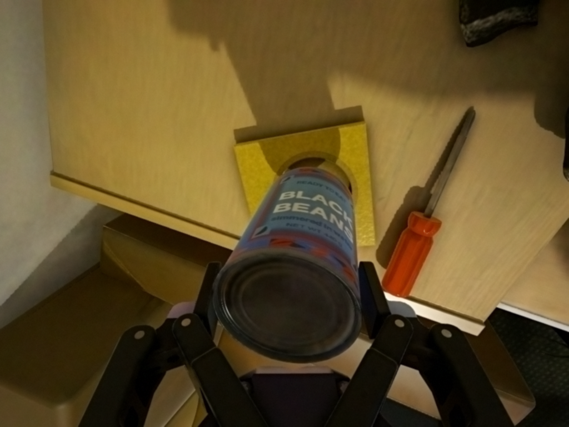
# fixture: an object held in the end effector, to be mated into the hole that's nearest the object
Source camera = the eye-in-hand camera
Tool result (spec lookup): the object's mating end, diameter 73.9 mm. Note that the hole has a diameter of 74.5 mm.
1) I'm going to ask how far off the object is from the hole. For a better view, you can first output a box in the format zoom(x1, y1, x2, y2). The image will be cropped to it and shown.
zoom(220, 60, 480, 320)
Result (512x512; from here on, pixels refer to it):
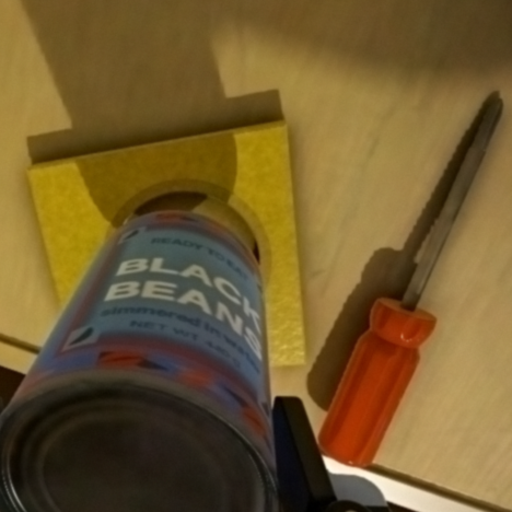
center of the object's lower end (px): [175, 292]
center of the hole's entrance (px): [184, 264]
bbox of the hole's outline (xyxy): [113, 191, 259, 330]
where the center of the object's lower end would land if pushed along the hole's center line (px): [186, 256]
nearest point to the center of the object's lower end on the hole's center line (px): [172, 301]
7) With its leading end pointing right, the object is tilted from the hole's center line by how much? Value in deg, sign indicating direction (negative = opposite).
-2.0
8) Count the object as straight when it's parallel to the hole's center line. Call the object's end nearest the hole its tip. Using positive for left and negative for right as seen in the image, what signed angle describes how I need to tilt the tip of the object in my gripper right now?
-2.0°
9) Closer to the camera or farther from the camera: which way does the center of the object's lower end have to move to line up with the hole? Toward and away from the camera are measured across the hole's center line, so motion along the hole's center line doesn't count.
farther
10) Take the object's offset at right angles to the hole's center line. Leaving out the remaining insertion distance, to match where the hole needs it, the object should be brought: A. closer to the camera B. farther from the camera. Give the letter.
B
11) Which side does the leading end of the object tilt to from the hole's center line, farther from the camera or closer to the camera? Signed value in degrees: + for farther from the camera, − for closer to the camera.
-5.3
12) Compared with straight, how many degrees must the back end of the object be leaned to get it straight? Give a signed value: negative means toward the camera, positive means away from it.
-5.3°
